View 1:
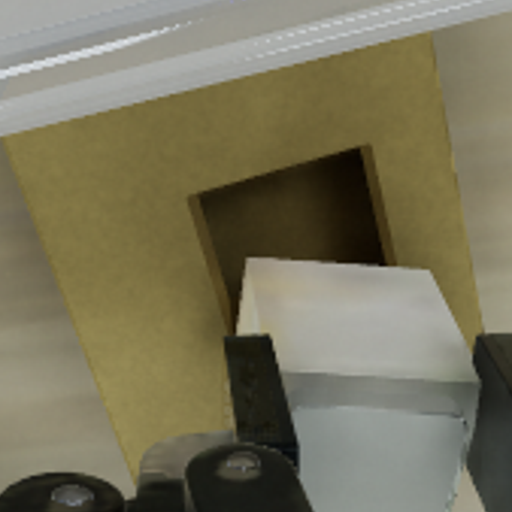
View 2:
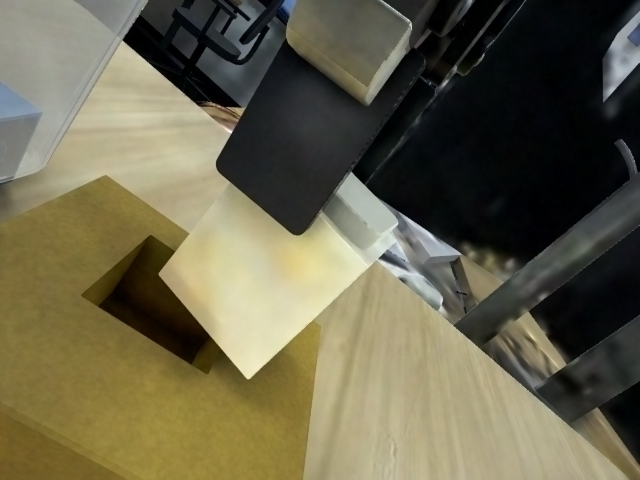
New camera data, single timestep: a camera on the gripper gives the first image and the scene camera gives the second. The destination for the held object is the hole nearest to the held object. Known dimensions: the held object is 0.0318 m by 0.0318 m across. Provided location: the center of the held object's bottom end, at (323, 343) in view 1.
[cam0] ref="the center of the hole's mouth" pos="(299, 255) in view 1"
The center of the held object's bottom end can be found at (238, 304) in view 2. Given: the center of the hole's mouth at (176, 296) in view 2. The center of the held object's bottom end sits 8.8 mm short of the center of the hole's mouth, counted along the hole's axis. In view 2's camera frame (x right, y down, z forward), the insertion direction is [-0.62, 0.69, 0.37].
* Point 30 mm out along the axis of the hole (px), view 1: (317, 329)
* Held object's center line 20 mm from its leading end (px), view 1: (340, 403)
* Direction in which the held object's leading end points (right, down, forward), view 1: [-0.02, -0.53, 0.84]
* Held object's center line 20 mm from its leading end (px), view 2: (286, 254)
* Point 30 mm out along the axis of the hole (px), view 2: (238, 214)
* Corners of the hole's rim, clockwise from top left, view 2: (80, 295), (150, 234), (243, 298), (207, 375)
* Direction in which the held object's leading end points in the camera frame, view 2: [-0.65, 0.68, 0.35]
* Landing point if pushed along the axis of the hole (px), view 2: (220, 325)
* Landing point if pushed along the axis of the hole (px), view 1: (318, 322)
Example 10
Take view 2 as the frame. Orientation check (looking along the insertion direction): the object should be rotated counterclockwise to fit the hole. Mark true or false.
True
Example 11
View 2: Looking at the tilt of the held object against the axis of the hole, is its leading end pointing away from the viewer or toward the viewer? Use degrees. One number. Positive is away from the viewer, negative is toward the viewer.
-1
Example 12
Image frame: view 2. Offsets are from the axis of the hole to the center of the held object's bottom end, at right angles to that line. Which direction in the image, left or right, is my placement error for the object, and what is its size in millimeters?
Right, 14 mm
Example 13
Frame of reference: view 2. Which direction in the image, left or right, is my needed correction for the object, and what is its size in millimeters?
Left, 14 mm
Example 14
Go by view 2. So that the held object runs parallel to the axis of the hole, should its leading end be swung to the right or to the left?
Right
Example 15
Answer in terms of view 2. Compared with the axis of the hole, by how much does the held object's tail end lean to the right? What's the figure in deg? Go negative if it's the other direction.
2
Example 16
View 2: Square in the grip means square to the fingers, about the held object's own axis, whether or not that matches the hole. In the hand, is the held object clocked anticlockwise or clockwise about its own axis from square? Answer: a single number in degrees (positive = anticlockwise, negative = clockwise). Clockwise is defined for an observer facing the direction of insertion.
-6
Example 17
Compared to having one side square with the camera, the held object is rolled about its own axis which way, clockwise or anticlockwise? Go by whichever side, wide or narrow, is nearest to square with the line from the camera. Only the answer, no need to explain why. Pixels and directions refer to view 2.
Clockwise
